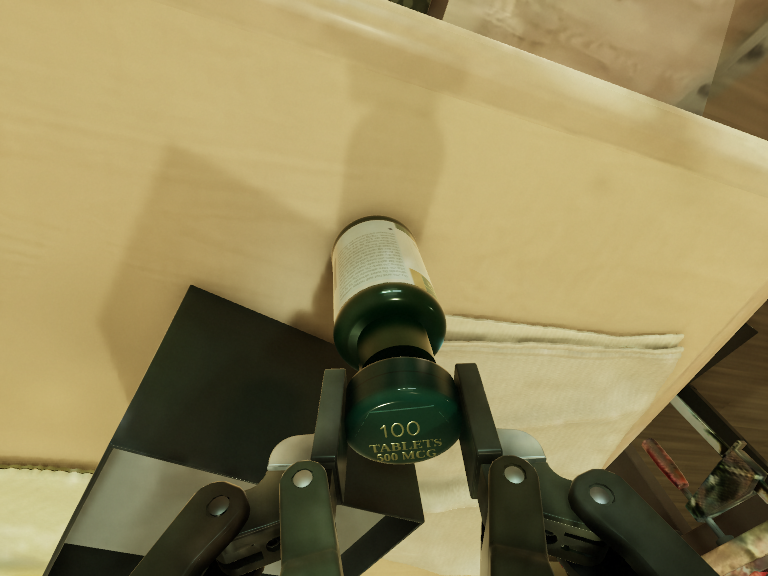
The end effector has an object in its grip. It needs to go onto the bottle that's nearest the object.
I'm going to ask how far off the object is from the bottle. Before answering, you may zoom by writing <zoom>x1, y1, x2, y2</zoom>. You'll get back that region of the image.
<zoom>330, 330, 520, 520</zoom>
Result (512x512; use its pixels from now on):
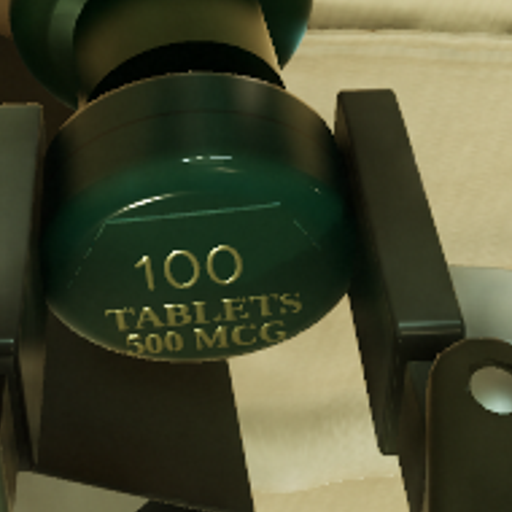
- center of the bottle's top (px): [185, 120]
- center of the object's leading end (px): [190, 174]
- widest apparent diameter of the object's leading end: 300 px
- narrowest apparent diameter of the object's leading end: 196 px
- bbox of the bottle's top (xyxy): [80, 40, 288, 192]
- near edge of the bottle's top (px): [170, 42]
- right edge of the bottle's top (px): [289, 99]
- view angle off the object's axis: 51°
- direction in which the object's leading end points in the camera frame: [-0.04, -0.58, 0.81]
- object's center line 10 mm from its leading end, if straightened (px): [202, 237]
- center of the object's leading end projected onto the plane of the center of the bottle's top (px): [174, 91]
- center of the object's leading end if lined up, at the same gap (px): [202, 203]
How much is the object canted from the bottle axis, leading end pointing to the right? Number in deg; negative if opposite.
4
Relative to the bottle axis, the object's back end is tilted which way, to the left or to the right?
left
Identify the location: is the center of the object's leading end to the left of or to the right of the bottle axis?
left
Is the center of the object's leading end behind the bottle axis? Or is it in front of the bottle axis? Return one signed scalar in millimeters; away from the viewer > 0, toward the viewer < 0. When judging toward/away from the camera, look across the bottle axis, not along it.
-6.2
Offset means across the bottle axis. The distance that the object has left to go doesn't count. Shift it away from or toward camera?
Away
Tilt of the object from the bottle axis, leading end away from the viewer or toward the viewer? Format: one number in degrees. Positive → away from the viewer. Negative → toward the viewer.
-1
